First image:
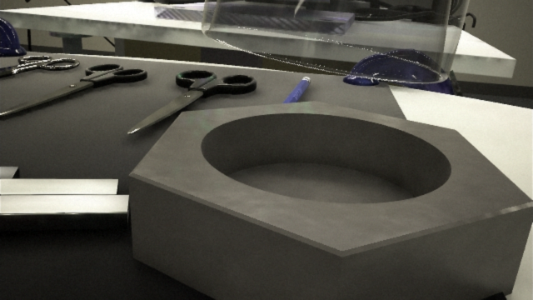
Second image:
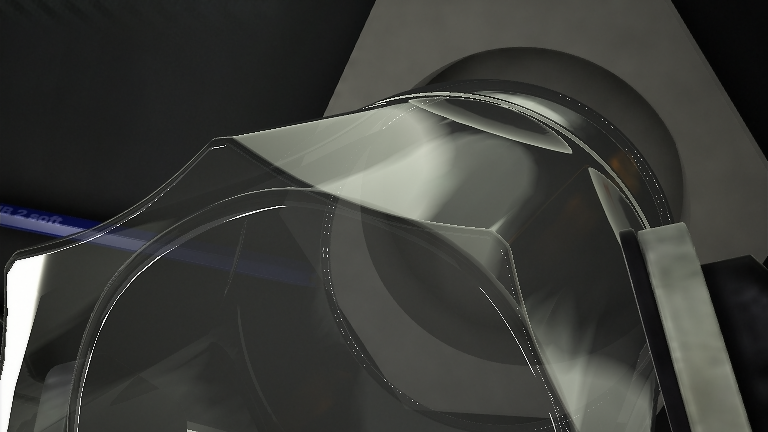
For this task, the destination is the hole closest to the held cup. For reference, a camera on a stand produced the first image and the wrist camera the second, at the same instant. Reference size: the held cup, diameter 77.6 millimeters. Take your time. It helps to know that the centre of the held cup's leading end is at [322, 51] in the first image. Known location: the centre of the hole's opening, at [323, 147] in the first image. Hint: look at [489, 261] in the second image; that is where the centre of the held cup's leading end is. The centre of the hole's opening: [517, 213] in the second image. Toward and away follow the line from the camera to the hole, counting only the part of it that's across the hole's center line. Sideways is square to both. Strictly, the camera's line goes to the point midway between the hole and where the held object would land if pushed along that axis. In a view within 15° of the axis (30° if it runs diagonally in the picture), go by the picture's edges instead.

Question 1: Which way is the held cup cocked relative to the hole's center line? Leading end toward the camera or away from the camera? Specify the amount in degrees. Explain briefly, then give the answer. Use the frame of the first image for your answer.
If it were straight, the held cup would be seen about 82° from end-on
It's seen about 83° from end-on
Its tail end leans 83 - 82 = 1° away from the camera, so its leading end points toward the camera
=> 1° toward

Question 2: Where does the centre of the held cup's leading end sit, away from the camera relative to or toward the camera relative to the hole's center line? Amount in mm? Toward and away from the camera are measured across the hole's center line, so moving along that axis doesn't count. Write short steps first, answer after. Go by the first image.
The first image: leading end at [322, 51], hole at [323, 147]
The second image: leading end at [489, 261], hole at [517, 213]
Let g be the gap along the axis, d the offset away from the first image's camera, and s the offset to the right in the first image
s ≈ -3.3 mm
In the first image it looks 30.3 mm out along the axis: 0.94 g + 0.34 d = 30.3
In the second image it looks -1.0 mm across the axis (right is positive): -0.93 d - 0.36 s = -1.0
Solving: g = 31.4 mm, d = 2.4 mm
=> 2.4 mm away

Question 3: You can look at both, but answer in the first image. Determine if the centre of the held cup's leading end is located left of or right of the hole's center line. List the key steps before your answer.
Leading end at [322, 51], hole at [323, 147]
Gap along the axis ≈ 31.4 mm
Pushed straight in, it lands at [313, 144]
Its miss has a component of 9.8 px left
Scale that way ≈ 2.95 px/mm
Offset = 9.8 / 2.95 = 3.3 mm
=> Left

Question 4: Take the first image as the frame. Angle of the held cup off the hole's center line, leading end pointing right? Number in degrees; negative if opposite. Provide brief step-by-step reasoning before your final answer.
Leading end at [322, 51]
10 mm back along its center line: [329, 19]
If it were straight, that would be at [325, 19]
The difference has a component of 3.8 px right
At about 3.22 px/mm, that's 3.8 / 3.22 = 1.2 mm
Its tail end leans asin(1.2 / 10) = 7° that way, so its leading end points left
=> -7

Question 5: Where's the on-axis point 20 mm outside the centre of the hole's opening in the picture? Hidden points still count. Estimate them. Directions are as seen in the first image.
[329, 89]

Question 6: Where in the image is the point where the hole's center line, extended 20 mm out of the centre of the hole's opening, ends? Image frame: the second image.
[507, 233]

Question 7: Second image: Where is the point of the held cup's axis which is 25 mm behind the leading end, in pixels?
[468, 283]

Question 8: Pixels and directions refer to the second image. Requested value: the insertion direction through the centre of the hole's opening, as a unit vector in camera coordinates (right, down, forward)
[0.26, -0.24, 0.94]

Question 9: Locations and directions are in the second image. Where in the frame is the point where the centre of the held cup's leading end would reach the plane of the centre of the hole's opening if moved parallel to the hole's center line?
[507, 225]

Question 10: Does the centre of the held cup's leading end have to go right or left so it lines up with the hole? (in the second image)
Right

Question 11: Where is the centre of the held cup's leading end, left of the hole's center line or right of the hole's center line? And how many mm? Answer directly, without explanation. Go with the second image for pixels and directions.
0.9 mm left

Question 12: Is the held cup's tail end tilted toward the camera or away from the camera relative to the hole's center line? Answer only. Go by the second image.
Toward

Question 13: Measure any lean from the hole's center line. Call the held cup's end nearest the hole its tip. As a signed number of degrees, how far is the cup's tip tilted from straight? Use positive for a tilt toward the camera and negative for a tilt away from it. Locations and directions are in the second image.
-6°
